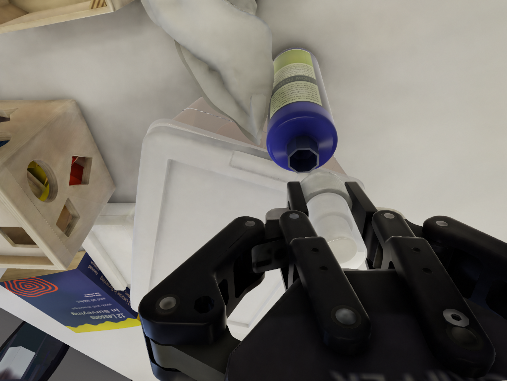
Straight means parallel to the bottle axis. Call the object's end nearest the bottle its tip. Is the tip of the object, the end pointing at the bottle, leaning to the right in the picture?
No
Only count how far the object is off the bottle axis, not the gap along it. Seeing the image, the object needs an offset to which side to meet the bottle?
The left
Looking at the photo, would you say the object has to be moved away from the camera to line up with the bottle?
Yes
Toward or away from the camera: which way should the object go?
Away from the camera
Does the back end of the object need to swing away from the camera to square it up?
Yes
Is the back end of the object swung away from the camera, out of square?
No
